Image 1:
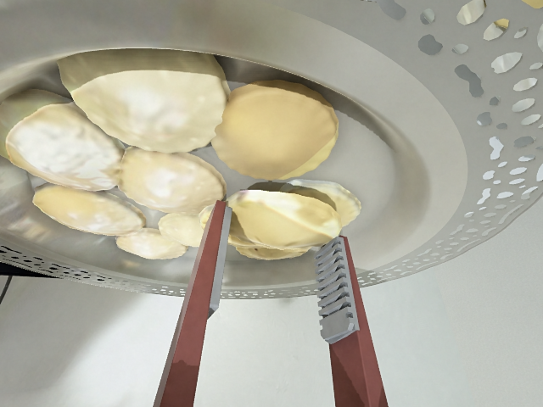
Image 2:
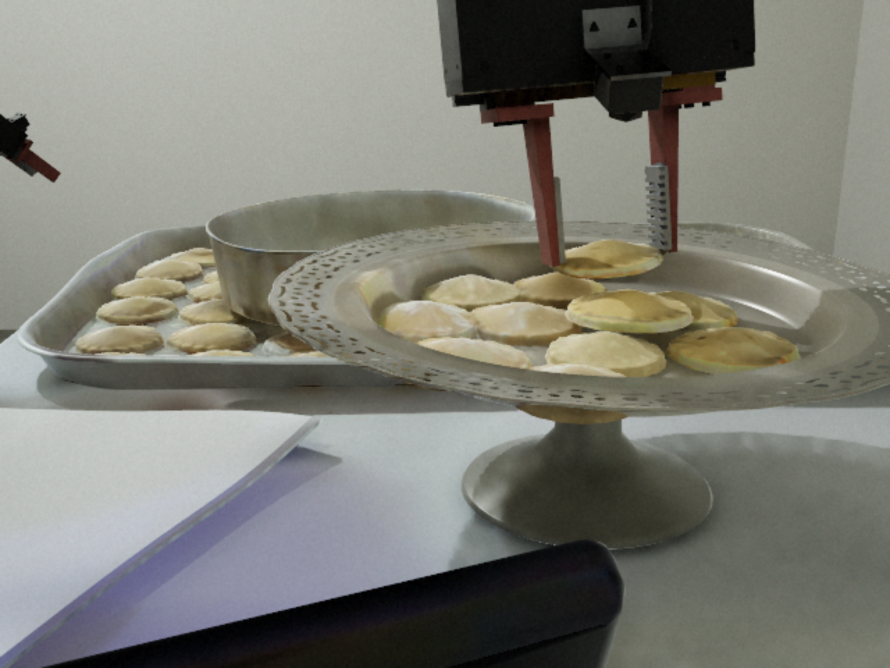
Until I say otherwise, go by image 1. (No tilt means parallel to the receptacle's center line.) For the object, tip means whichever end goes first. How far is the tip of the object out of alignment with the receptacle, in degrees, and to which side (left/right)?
4 degrees, right
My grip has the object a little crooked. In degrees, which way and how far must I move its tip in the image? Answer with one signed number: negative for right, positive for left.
4°
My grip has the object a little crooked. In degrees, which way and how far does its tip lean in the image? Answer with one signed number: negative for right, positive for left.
-4°
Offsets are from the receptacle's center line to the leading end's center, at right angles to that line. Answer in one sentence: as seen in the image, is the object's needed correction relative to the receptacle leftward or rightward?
Its needed correction is leftward.
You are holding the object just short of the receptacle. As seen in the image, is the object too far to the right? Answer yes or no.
Yes
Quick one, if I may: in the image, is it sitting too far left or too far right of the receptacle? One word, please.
right
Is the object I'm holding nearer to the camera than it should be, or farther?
It's nearer than it should be.
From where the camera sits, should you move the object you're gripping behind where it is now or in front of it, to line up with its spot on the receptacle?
Behind
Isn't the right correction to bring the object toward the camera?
No
